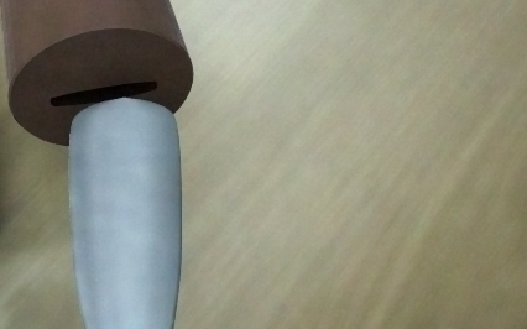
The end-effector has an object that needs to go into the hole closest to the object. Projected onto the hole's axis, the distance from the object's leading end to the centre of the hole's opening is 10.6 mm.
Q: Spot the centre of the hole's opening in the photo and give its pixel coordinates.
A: (105,94)
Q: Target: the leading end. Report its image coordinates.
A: (124,99)
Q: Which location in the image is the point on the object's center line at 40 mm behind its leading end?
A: (126,274)
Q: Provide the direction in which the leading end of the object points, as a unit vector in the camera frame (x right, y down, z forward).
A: [-0.09, -0.79, 0.61]
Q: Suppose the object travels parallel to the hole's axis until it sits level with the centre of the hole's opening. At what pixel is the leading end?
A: (115,64)
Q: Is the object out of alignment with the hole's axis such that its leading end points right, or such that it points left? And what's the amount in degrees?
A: right, 10.3°
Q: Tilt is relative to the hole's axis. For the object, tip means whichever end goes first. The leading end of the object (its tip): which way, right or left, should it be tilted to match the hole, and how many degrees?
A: Left, 10.3°
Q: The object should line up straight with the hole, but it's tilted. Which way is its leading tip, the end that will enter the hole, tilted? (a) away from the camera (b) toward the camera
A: a
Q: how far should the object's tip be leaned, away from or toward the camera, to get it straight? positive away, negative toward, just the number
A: -1.6°
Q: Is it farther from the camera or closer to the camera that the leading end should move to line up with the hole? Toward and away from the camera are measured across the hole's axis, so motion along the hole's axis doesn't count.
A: farther
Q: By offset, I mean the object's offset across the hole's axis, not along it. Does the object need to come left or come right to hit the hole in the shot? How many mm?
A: Left, 4 mm
